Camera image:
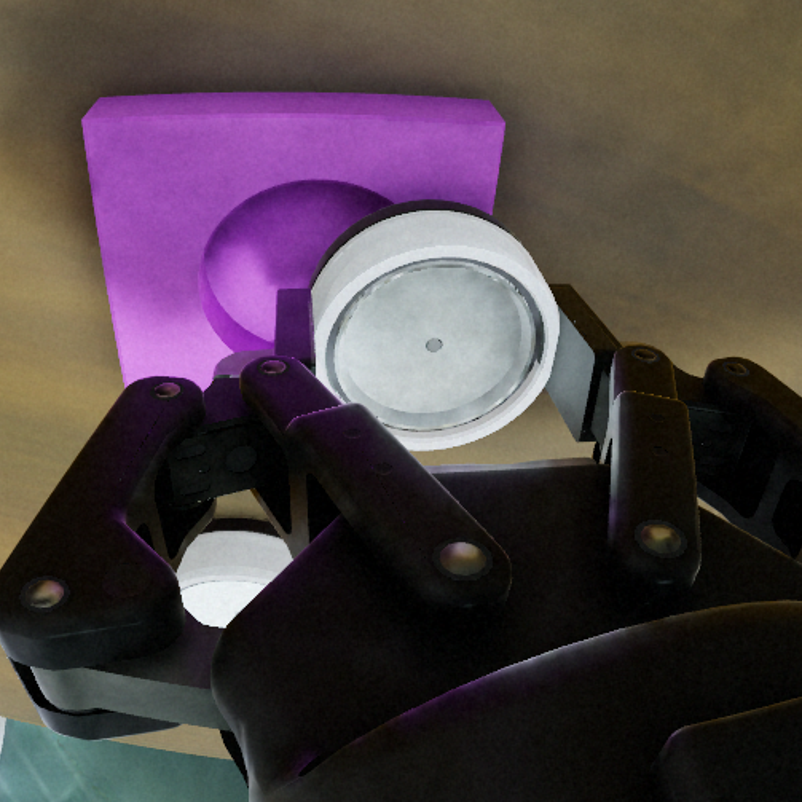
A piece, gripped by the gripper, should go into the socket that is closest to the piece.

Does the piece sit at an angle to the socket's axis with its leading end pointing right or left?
left
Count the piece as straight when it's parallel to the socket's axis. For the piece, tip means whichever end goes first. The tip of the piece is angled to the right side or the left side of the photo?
It is angled to the left side.
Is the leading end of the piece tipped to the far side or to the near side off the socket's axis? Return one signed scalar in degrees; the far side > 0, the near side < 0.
1
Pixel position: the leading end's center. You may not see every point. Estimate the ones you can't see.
(422, 303)
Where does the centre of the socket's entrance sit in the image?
(316, 288)
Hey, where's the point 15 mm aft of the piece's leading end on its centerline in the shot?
(432, 338)
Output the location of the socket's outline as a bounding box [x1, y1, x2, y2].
[197, 179, 435, 379]
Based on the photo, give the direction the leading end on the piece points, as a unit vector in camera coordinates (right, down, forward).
[-0.01, -0.62, 0.79]
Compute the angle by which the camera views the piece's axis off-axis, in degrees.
34
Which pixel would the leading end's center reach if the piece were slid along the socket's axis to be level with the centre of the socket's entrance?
(418, 288)
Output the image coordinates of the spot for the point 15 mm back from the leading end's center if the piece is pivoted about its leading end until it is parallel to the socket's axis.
(430, 339)
